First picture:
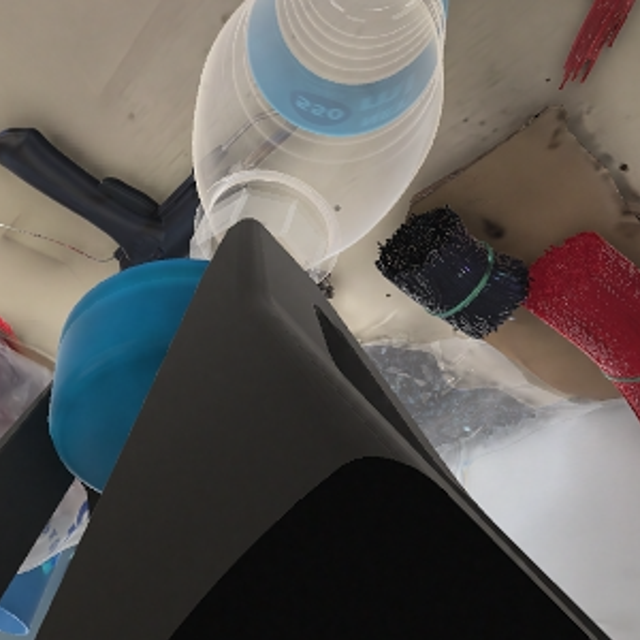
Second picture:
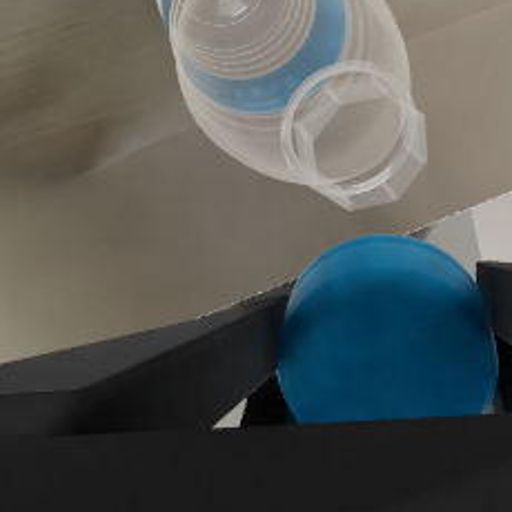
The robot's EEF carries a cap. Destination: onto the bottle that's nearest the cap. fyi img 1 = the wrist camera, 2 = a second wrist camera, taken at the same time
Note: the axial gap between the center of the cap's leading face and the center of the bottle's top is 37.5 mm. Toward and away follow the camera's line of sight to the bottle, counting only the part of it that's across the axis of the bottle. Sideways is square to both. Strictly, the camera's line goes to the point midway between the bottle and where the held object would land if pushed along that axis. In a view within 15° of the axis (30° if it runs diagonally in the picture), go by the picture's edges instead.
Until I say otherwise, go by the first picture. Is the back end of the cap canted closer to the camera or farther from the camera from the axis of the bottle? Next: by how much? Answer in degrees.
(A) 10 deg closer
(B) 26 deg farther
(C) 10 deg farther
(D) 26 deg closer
A

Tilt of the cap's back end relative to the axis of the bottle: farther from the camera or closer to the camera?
Closer

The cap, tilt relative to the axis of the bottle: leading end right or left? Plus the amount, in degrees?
19 deg left

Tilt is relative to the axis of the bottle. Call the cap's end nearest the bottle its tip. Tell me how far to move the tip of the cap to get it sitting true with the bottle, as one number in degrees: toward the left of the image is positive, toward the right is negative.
-19°

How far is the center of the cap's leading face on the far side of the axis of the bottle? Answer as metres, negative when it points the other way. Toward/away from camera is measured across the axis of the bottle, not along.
-0.017
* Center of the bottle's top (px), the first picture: [250, 277]
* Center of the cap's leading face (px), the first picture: [182, 356]
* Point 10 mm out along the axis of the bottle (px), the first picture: [237, 311]
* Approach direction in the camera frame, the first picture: [0.30, -0.71, 0.64]
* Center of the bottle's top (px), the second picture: [368, 151]
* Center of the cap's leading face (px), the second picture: [385, 326]
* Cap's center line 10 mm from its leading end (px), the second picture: [385, 359]
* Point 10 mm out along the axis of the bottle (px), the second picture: [385, 170]
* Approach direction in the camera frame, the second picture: [-0.26, -0.39, 0.88]
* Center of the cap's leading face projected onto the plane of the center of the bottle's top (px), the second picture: [324, 221]
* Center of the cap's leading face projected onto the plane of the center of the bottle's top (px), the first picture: [251, 201]

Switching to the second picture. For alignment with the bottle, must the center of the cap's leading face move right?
Yes

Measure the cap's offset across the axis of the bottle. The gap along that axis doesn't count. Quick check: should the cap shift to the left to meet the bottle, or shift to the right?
It should shift to the right.
